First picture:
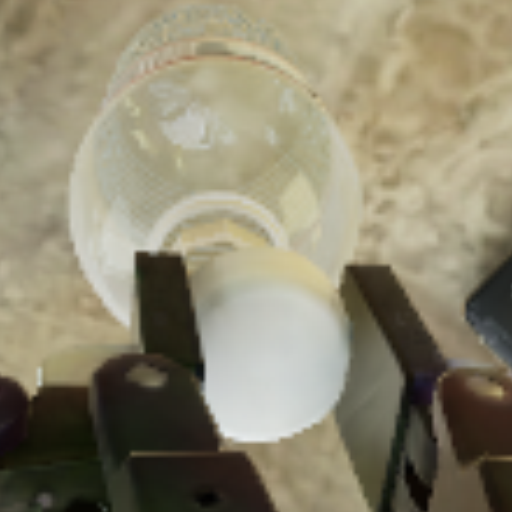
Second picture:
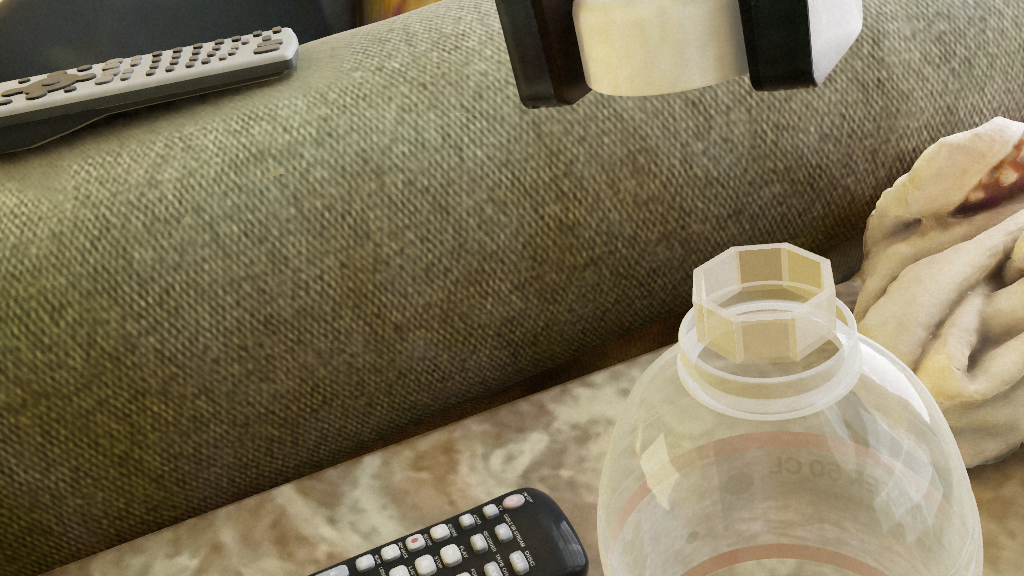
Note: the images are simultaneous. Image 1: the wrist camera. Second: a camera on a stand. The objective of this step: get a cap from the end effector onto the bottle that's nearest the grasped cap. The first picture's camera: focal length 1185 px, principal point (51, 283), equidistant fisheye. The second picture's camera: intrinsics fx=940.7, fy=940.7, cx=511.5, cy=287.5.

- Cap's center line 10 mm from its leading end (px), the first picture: (264, 361)
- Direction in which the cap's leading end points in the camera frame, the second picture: [0.26, 0.86, 0.44]
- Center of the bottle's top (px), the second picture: (761, 279)
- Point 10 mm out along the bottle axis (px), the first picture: (220, 309)
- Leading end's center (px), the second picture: (692, 56)
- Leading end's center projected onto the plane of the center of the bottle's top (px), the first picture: (245, 250)

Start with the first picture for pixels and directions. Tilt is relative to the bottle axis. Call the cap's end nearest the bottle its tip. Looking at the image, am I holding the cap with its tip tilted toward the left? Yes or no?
Yes

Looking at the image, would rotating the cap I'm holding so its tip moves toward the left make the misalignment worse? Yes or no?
Yes
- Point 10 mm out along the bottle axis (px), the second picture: (757, 221)

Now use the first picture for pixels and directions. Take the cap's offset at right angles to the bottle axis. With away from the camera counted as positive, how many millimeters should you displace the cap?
7.0 mm

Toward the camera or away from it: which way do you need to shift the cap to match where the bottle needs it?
Away
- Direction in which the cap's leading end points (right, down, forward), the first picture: [0.02, -0.39, 0.92]
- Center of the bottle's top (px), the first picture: (219, 289)
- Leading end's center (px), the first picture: (254, 330)

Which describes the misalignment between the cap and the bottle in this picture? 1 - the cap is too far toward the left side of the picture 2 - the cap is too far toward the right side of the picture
2

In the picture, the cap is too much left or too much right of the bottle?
Too much right

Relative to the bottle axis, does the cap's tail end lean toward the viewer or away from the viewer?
Away

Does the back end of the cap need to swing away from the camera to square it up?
No
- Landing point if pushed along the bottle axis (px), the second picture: (718, 305)
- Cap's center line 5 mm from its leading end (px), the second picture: (685, 17)
